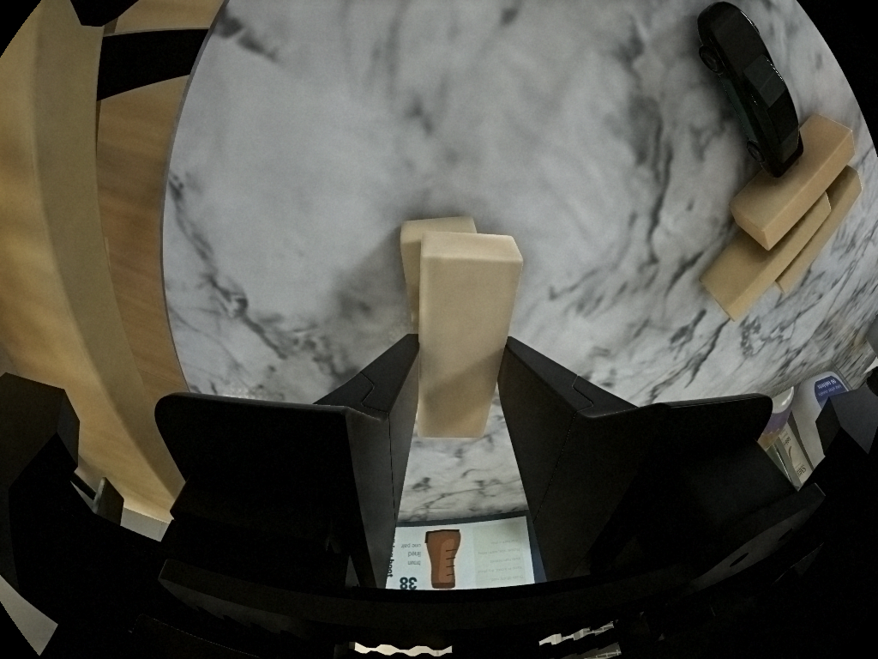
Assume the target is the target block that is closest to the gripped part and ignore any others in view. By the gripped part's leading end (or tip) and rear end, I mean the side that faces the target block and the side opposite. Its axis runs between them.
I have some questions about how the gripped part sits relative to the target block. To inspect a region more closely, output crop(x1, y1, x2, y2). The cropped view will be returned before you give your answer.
crop(300, 120, 620, 440)
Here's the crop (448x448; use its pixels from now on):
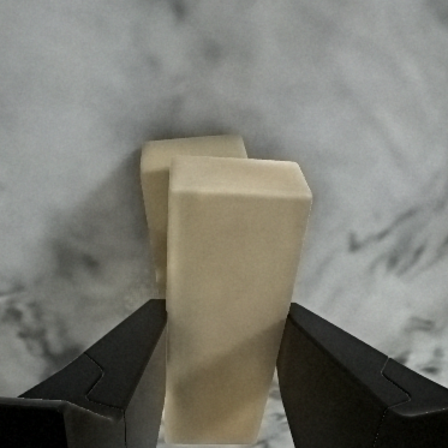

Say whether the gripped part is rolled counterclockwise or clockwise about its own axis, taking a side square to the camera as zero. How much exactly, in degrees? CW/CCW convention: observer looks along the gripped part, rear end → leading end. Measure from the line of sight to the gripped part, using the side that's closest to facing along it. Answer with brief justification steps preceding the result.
Across its leading end, its midline runs from (166, 303) to (272, 306)
Square to the camera, that would run from (167, 309) to (272, 300)
So it's rolled about 9° clockwise
Final answer: 9° clockwise

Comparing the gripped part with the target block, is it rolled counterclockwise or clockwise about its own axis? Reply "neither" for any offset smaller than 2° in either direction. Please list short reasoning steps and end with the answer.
Across its leading end, its midline runs from (166, 303) to (272, 306)
Matched to the target block, that would run from (167, 308) to (272, 301)
So it's rolled about 7° clockwise
Final answer: clockwise

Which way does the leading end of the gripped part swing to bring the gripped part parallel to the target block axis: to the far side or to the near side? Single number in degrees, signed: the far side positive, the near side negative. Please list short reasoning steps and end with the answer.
If it were straight, the gripped part would be seen about 45° from end-on
It's seen about 41° from end-on
Its rear end leans 45 - 41 = 4° to the near side, so its leading end points to the far side
Final answer: -4

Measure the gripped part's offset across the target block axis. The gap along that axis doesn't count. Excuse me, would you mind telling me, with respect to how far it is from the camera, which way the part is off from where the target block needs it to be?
Too near the camera

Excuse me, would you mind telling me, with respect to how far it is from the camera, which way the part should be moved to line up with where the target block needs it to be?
Farther from the camera
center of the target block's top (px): (204, 290)
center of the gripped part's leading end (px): (220, 304)
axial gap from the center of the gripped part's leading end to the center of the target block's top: 12.4 mm
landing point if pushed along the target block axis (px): (216, 270)
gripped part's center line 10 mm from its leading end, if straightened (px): (223, 336)
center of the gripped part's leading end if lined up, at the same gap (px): (207, 325)
